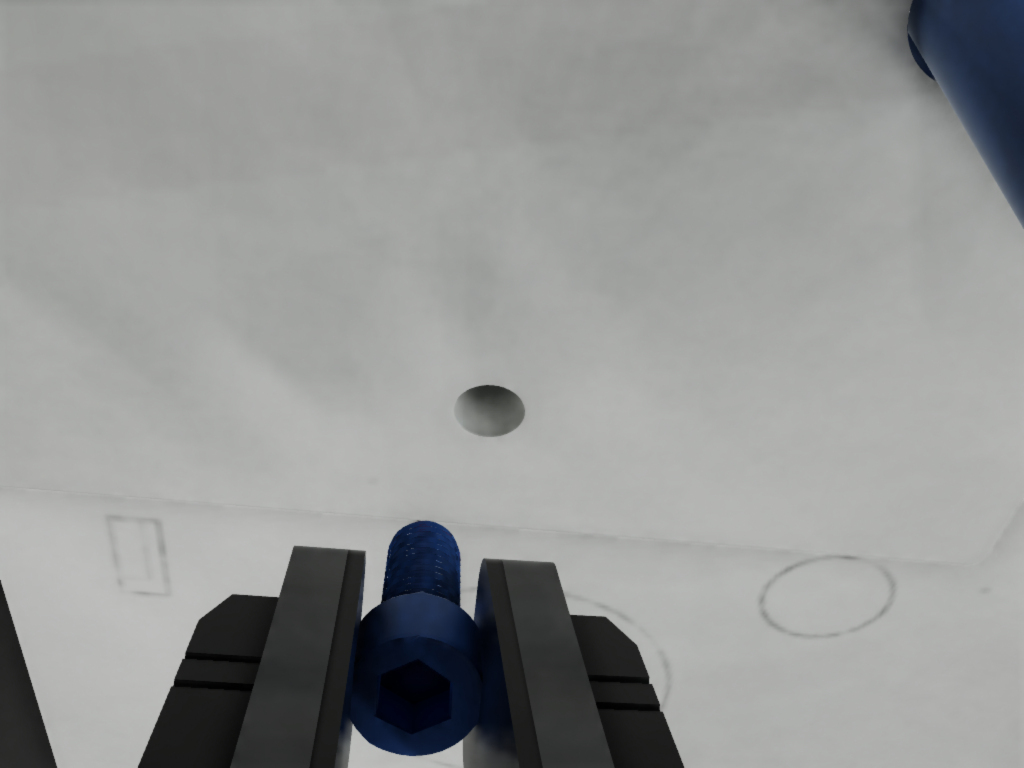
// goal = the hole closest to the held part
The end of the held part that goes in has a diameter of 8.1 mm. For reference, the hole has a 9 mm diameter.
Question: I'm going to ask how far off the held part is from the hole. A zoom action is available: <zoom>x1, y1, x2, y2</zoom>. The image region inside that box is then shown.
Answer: <zoom>220, 248, 740, 768</zoom>
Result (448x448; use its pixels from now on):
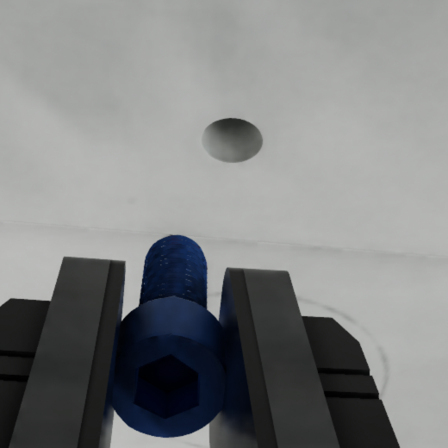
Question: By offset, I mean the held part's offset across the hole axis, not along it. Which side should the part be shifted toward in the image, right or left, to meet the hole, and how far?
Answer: Right, 6.8 mm
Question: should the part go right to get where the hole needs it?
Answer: yes
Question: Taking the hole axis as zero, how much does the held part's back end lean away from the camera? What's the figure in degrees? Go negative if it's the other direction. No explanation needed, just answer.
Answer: -24
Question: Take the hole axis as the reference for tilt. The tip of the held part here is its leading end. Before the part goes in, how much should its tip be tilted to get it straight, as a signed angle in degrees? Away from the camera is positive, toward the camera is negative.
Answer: -24°
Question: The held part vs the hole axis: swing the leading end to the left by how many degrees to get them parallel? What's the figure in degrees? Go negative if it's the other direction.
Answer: -1
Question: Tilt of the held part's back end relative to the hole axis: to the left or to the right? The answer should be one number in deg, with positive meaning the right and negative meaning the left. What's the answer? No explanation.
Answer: +1
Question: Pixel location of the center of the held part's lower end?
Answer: [176, 263]
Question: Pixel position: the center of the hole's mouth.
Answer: [231, 141]
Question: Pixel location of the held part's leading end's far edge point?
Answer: [174, 291]
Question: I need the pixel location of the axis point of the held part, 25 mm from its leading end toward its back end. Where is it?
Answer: [168, 370]
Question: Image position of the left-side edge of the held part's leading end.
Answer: [144, 262]
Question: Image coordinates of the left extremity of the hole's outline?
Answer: [201, 139]
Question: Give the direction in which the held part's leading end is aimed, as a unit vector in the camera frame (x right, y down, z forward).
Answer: [-0.04, -0.31, 0.95]
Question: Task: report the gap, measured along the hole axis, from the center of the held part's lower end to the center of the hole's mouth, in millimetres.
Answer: 23.7 mm
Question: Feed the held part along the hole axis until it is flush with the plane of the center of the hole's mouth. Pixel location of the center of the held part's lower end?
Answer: [186, 139]
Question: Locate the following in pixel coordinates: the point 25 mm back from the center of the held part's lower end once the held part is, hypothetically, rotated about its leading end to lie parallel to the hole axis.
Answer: [161, 437]
